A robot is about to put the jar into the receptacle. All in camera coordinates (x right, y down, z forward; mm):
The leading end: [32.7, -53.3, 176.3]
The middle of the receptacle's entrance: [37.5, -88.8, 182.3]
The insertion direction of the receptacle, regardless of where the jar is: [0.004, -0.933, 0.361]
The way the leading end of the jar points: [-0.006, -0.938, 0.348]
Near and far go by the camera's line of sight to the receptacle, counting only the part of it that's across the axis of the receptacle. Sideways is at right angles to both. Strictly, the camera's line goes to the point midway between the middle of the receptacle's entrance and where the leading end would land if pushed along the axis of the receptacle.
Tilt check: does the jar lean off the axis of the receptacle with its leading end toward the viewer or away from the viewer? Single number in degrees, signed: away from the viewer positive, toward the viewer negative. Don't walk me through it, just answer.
-1

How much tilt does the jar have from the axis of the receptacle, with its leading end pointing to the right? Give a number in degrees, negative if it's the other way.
0

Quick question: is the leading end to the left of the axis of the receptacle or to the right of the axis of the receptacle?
Left

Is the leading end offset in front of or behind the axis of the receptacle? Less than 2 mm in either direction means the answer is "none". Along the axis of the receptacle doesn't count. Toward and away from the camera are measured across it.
Behind
